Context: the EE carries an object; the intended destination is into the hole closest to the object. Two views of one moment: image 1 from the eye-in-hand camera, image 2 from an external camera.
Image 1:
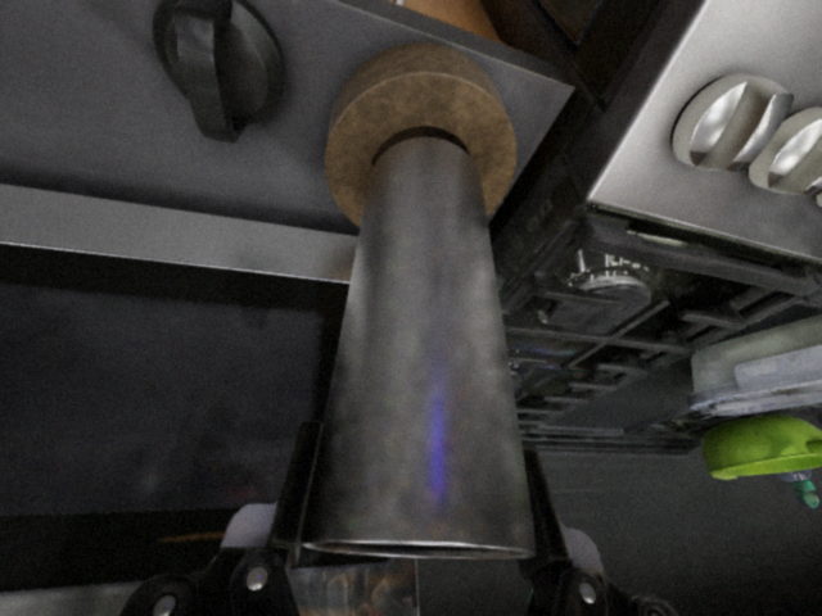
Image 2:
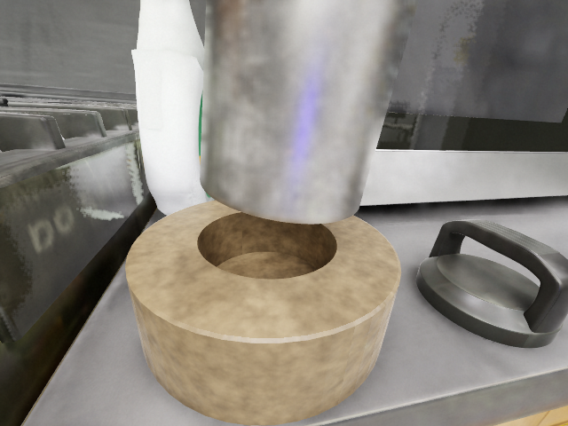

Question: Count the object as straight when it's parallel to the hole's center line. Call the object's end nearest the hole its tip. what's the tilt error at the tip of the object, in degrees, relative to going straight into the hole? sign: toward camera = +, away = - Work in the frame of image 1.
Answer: -4°
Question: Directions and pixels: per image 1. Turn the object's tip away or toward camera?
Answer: toward
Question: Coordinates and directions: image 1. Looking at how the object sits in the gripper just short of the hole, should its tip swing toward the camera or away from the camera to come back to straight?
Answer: Its tip should swing 4° toward the camera.
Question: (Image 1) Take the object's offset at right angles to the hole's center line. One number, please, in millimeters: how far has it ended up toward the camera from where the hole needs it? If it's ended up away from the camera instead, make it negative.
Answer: +10.2 mm
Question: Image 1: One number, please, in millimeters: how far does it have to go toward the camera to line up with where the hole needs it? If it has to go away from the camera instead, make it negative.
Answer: -10.2 mm
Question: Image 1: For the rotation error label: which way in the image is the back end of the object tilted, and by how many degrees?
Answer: Left, 5°
